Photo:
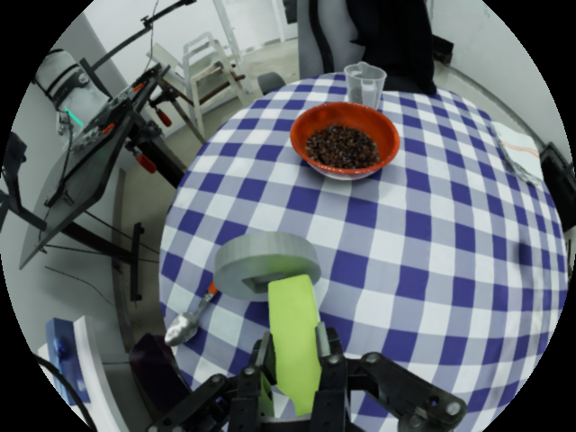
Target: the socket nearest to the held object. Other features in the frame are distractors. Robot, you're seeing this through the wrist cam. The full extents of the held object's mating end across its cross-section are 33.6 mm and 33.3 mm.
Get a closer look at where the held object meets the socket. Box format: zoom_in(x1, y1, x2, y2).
zoom_in(180, 222, 390, 432)
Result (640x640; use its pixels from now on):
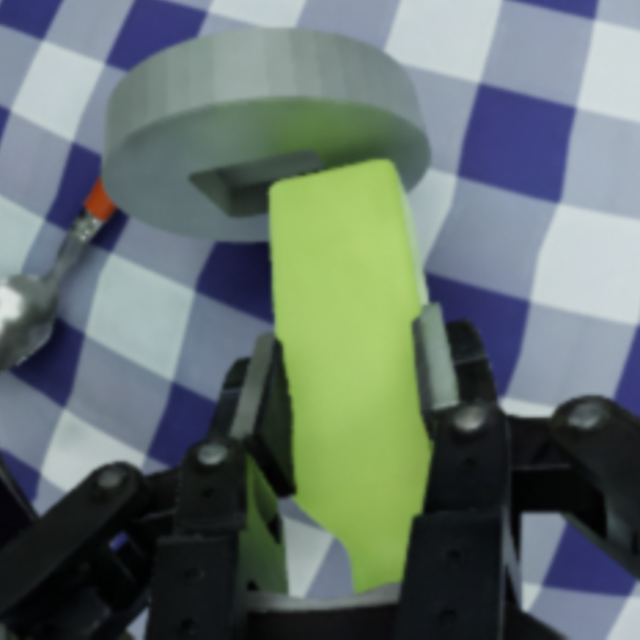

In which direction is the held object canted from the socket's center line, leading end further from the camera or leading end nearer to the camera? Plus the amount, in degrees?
further, 5°

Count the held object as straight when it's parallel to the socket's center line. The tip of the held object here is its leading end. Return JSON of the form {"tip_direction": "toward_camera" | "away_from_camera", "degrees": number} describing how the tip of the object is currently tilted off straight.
{"tip_direction": "away_from_camera", "degrees": 5}
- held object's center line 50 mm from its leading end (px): [364, 371]

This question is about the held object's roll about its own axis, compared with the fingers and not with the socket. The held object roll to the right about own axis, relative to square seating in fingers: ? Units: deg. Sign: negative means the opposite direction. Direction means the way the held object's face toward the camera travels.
-2
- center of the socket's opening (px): [268, 187]
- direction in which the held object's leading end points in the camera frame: [-0.09, -0.66, 0.75]

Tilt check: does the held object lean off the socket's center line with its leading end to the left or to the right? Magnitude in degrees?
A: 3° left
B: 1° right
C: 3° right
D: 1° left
C

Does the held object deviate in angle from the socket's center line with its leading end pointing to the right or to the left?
right
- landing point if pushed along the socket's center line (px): [340, 181]

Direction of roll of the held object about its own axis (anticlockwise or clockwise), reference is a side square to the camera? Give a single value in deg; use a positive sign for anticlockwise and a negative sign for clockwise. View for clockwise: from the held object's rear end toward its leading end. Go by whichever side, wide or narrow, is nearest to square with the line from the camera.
11
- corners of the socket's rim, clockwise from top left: [182, 174], [313, 147], [344, 196], [232, 219]
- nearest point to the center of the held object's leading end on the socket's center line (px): [269, 201]
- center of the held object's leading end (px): [342, 194]

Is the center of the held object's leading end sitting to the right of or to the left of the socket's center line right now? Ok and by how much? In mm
right, 20.0 mm

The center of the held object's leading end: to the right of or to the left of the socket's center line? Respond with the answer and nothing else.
right
